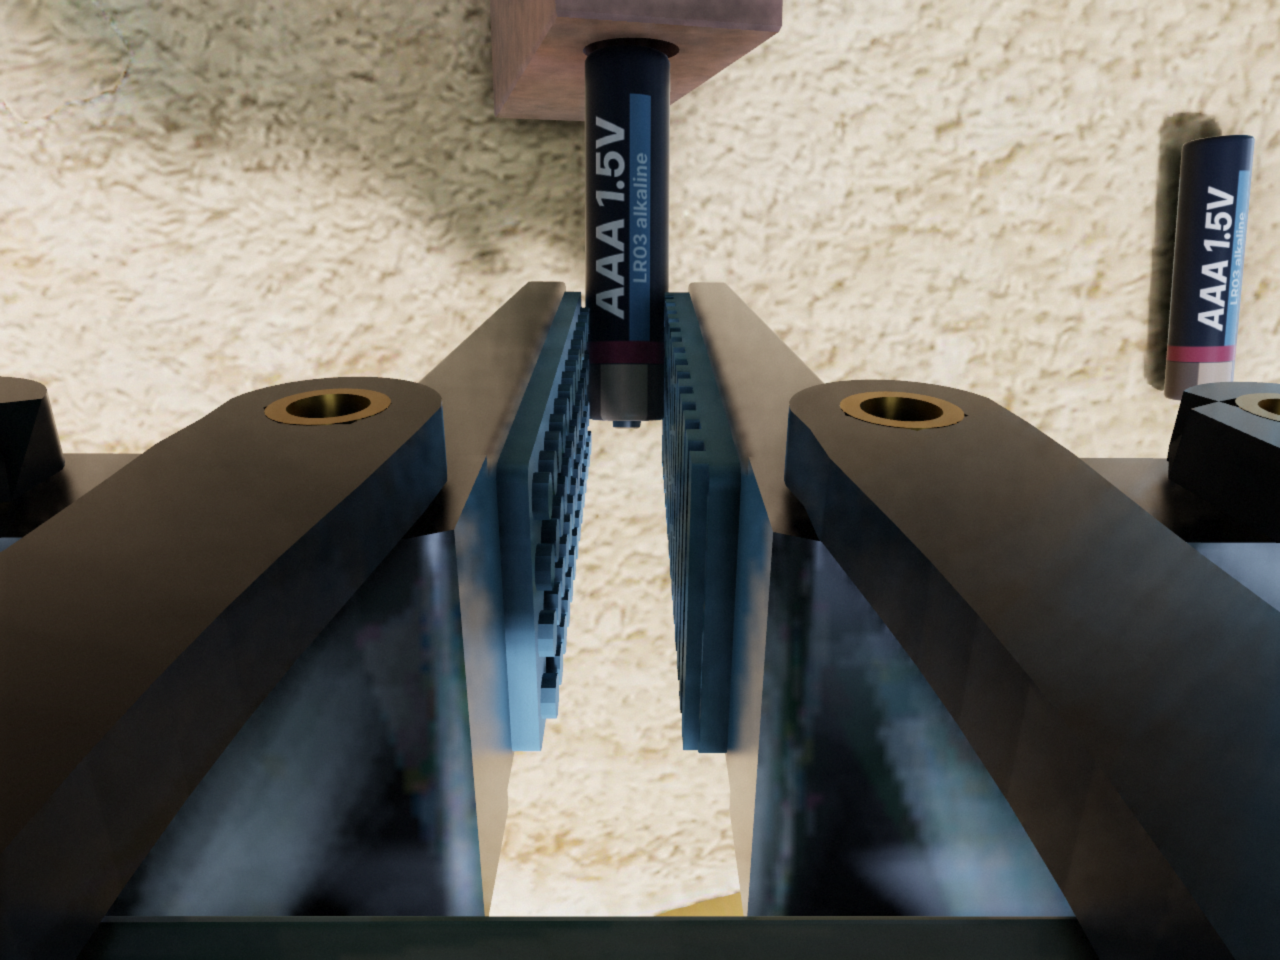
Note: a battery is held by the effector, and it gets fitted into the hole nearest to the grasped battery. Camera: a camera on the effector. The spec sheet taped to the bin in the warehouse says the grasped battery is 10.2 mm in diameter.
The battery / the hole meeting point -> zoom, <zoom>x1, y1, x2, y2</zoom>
<zoom>440, 0, 810, 370</zoom>
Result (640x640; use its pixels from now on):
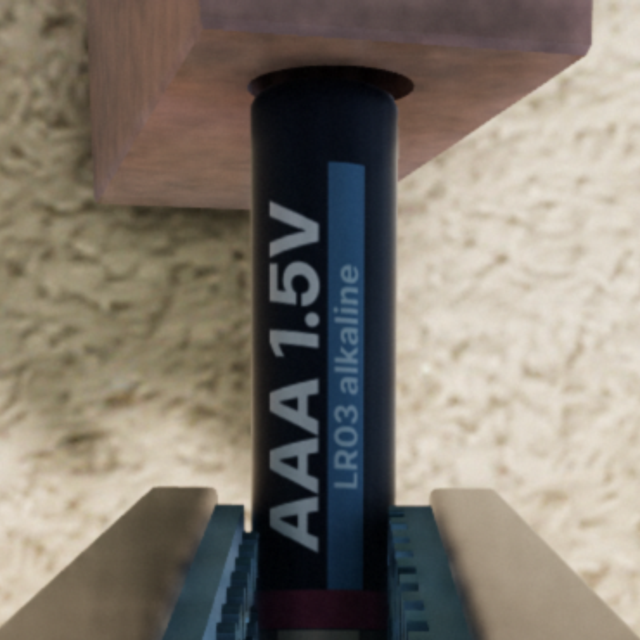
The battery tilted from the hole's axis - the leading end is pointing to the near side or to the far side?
far side
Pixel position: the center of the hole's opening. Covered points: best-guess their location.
(330, 88)
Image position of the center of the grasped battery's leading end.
(324, 99)
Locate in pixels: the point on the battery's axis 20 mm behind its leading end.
(323, 394)
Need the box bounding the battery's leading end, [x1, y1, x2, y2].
[250, 70, 398, 125]
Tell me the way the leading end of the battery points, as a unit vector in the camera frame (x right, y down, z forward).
[0.00, -1.00, -0.10]
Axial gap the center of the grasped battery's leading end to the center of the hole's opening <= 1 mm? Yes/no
yes
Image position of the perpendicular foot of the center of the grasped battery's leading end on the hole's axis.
(330, 99)
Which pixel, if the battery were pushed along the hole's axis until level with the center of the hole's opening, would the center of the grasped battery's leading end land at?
(324, 87)
